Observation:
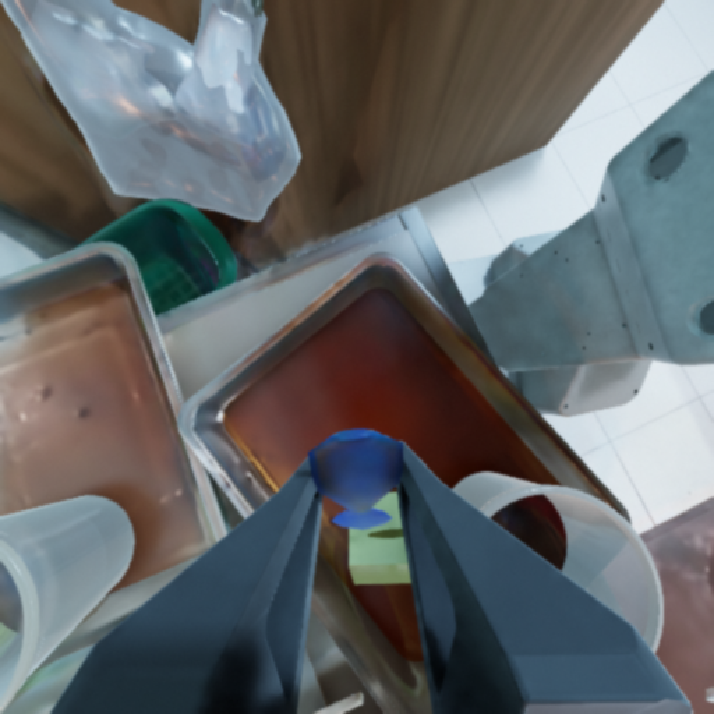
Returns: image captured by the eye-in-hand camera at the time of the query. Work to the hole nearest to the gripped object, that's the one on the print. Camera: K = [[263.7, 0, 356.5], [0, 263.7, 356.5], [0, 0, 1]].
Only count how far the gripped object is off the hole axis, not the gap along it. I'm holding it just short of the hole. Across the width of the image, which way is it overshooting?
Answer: To the left.
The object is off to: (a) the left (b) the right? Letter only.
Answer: a
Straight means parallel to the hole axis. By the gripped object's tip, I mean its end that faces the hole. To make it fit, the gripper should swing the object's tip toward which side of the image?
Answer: Right
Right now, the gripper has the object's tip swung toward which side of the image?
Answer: Left
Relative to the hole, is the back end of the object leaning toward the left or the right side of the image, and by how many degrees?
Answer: Toward the right side, 2 degrees
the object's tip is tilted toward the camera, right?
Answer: no
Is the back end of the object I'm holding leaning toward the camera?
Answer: Yes.
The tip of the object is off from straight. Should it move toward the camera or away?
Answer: toward
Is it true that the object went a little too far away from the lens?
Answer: No
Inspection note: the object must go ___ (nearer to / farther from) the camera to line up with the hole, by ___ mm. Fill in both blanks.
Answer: Farther from, 5 mm
